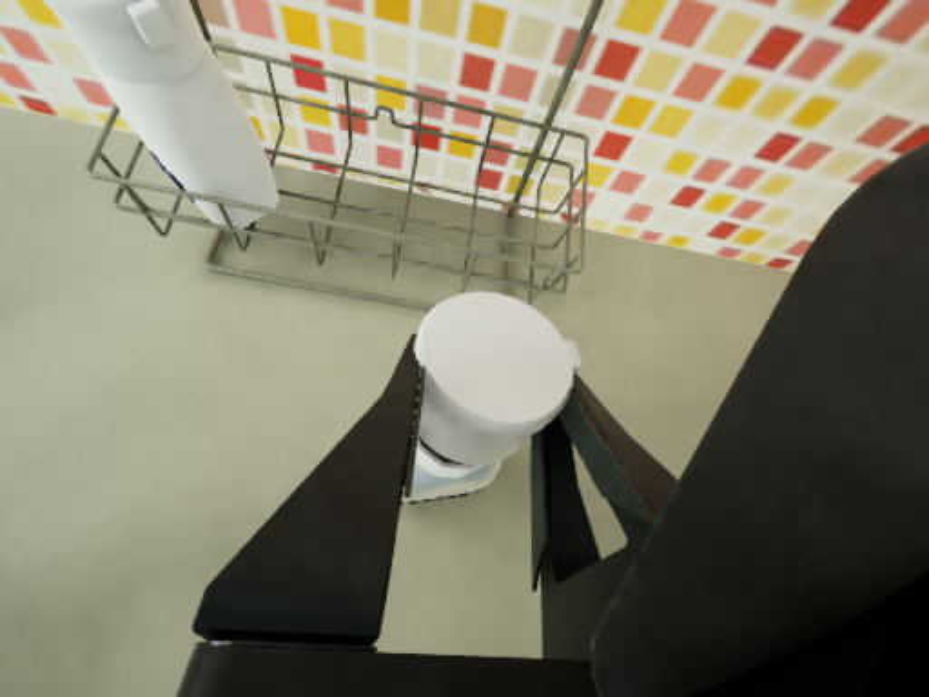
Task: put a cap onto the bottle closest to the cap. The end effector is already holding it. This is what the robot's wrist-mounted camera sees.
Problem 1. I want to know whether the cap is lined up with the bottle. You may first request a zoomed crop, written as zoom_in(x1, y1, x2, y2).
zoom_in(390, 280, 590, 480)
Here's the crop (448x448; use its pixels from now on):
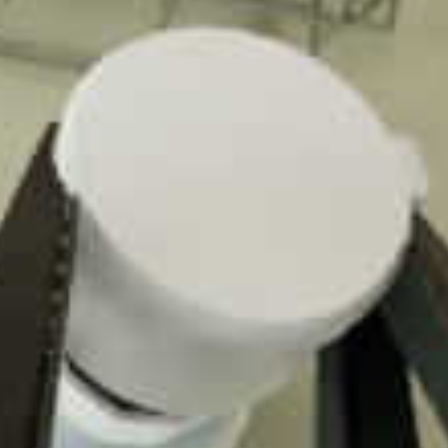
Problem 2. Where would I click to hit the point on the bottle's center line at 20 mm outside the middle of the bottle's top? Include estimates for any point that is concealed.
(185,267)
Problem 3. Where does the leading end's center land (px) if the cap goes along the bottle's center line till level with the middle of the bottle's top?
(169,290)
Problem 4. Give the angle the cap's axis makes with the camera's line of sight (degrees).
31°
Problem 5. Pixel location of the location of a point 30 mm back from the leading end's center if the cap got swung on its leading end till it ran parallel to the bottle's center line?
(229,206)
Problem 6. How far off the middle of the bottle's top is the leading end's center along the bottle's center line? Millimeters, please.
8.0 mm
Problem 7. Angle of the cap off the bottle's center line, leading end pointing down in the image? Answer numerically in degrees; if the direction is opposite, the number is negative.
11
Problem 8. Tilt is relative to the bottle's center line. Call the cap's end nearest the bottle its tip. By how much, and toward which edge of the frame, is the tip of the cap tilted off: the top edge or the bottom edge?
11° toward the bottom edge
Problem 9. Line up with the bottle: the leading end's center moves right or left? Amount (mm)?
Left, 1.6 mm
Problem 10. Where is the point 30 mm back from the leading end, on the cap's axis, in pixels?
(243,163)
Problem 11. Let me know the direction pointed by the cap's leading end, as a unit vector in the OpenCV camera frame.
[-0.25, 0.56, 0.79]
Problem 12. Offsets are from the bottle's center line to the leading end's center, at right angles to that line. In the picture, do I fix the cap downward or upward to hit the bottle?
Fix it downward in the picture.
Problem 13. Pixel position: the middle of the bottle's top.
(159,303)
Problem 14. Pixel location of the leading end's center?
(179,276)
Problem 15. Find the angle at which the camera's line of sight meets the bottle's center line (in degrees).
17°
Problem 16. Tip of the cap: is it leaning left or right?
Left.
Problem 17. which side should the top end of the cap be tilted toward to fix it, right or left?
left
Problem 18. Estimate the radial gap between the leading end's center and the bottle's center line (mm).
2.7 mm
